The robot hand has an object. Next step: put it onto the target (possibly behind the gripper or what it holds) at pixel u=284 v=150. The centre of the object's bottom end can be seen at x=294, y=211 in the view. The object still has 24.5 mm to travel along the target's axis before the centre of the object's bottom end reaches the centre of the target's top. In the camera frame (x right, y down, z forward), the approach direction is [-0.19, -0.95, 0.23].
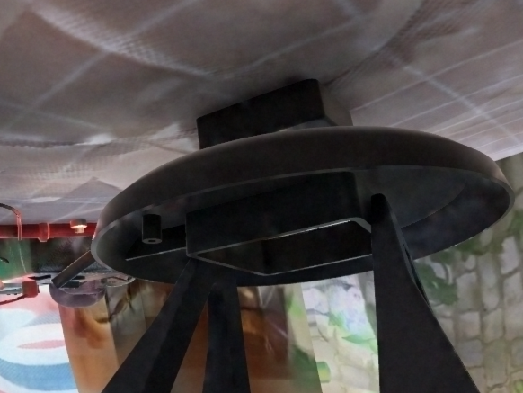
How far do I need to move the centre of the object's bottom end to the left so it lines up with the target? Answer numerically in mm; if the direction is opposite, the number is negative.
-0.6
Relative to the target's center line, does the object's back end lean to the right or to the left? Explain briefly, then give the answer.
Leading end at x=294, y=211
10 mm back along its center line: x=298, y=241
If it were straight, that would be at x=300, y=242
The difference has a component of 2.1 px to the left
At about 3.17 px/mm, that's 2.1 / 3.17 = 0.7 mm
Its back end leans asin(0.7 / 10) = 4° that way, so its leading end points to the right
Final answer: left
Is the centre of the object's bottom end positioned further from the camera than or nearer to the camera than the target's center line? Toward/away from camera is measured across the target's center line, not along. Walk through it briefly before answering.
Leading end at x=294, y=211, target at x=284, y=150
Gap along the axis ≈ 24.5 mm
Pushed straight on, it lands at x=280, y=139
Its miss has a component of 10.8 px nearer to the camera
Scale that way ≈ 0.82 px/mm
Offset = 10.8 / 0.82 = 13.2 mm
Final answer: nearer
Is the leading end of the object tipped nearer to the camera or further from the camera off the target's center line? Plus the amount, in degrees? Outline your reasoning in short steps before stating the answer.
If it were straight, the object would be seen about 82° from end-on
It's seen about 73° from end-on
Its back end leans 82 - 73 = 9° nearer to the camera, so its leading end points further from the camera
Final answer: further, 9 deg
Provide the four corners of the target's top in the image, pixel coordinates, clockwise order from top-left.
x=195, y=156, x=323, y=115, x=360, y=145, x=256, y=175
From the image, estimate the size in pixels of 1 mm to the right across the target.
2.8
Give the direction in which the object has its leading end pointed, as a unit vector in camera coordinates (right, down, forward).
[-0.12, -0.91, 0.39]
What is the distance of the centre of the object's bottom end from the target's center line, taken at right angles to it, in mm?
13.2 mm
